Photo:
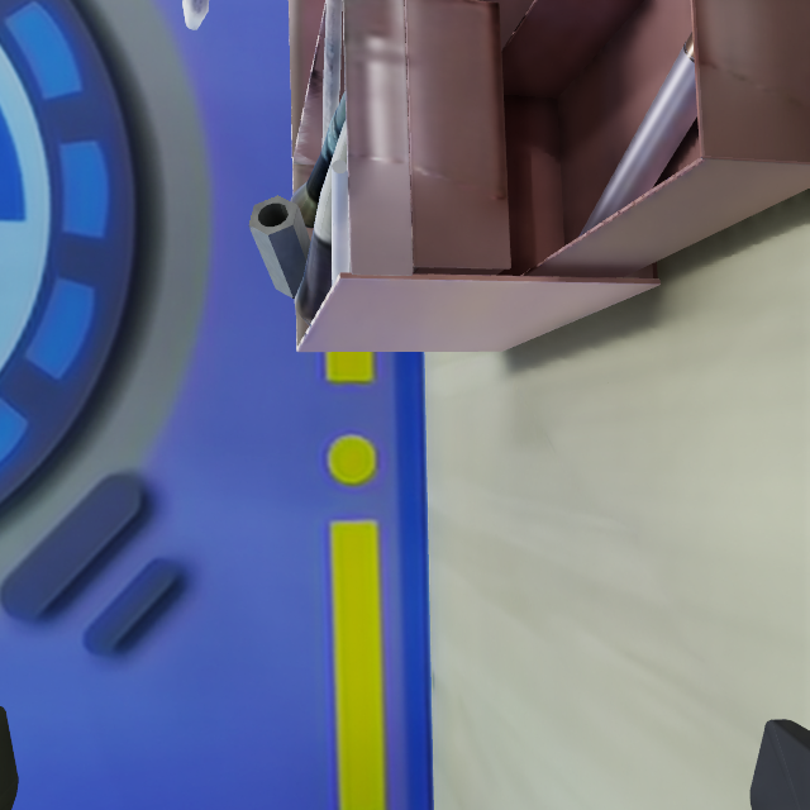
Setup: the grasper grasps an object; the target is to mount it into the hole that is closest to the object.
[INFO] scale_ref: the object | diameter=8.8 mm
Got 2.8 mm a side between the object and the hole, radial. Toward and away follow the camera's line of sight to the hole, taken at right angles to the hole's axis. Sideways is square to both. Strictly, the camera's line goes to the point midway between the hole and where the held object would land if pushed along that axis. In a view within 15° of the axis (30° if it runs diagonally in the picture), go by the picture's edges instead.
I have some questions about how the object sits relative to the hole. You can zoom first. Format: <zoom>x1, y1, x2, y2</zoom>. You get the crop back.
<zoom>110, 0, 420, 310</zoom>
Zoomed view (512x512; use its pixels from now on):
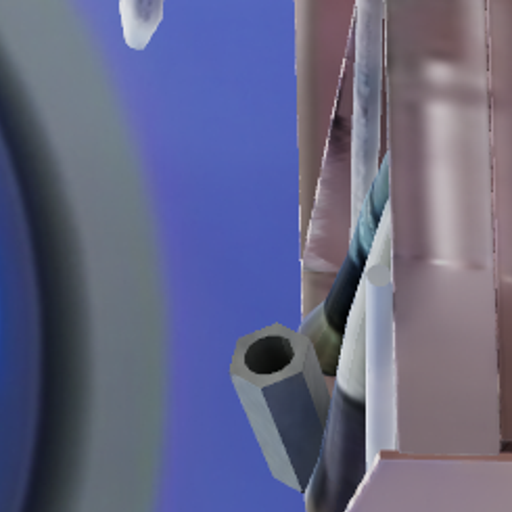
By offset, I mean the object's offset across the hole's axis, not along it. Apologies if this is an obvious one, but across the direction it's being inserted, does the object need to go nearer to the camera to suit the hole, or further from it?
nearer
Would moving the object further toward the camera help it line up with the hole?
Yes
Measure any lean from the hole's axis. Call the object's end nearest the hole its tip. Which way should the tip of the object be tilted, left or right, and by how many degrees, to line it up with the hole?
Right, 28 degrees
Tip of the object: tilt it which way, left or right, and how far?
28° to the right
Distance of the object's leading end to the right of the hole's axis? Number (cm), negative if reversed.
-0.30
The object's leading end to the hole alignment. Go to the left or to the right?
right
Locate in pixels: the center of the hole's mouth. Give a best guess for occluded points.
x=269, y=354
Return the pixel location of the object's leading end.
x=135, y=44
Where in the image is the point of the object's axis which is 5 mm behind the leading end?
x=138, y=22
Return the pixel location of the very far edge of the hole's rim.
x=262, y=337
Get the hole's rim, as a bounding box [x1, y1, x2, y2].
[244, 335, 294, 374]
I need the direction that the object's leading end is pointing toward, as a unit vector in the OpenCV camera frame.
[-0.34, 0.56, 0.75]
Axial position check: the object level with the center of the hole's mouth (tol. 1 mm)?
no
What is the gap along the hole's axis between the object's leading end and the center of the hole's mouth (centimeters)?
9.46
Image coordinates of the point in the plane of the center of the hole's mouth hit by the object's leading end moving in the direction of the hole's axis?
x=257, y=354
